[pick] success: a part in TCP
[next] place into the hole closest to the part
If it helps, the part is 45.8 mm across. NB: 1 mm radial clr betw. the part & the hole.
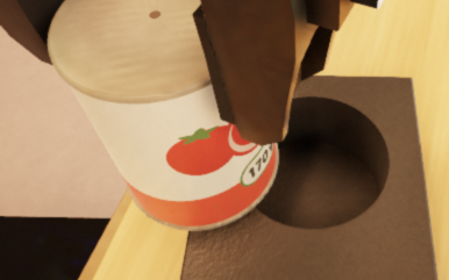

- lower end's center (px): (203, 161)
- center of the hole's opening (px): (311, 156)
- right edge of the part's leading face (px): (278, 149)
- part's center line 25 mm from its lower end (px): (186, 111)
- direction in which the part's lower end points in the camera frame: [0.04, 0.62, 0.78]
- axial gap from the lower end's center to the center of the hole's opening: 2.1 mm
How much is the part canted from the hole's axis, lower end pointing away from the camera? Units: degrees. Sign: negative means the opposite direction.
-1
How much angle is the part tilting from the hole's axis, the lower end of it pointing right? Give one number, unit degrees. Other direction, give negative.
+1
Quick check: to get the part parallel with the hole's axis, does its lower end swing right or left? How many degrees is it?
1 deg left
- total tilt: 2 deg
